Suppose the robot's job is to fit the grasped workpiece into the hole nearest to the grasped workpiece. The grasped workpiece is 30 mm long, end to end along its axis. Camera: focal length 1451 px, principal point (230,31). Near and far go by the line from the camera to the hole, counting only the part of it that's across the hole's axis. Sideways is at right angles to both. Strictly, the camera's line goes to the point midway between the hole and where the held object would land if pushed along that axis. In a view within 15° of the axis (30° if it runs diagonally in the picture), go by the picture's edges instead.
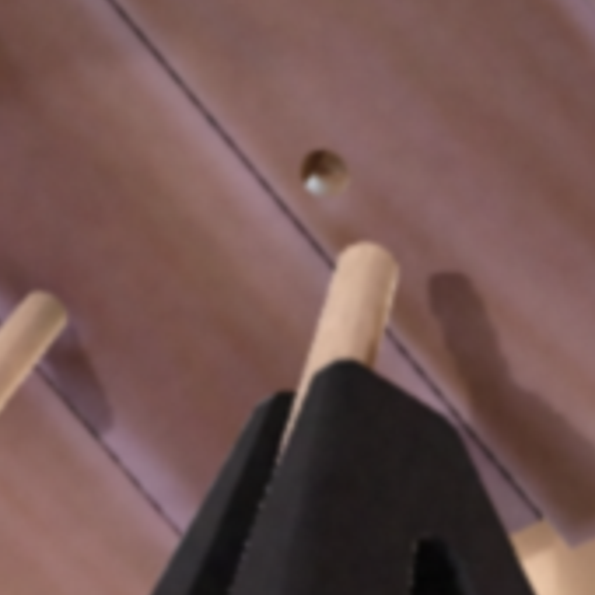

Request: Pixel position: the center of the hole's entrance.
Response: (324,173)
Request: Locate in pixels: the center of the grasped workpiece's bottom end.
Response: (369,262)
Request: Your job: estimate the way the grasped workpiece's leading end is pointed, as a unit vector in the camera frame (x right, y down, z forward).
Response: [0.25, -0.49, 0.83]
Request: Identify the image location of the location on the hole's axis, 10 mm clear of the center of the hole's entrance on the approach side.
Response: (299,217)
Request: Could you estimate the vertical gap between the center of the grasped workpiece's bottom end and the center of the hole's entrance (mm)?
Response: 16.0 mm
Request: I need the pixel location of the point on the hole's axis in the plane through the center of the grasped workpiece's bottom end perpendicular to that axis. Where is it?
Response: (282,247)
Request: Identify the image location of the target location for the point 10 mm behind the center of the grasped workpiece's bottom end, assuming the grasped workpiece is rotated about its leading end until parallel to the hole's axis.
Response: (343,318)
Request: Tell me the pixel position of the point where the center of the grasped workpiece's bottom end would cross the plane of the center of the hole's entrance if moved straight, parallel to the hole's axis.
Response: (404,186)
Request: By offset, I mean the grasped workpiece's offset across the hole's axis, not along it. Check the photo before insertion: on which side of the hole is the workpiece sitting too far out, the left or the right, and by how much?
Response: The right, 7.9 mm
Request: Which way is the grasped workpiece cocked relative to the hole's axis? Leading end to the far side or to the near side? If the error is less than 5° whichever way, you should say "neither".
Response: near side
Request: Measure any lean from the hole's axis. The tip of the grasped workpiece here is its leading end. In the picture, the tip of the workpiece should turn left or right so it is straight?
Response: right
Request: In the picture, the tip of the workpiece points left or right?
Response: left
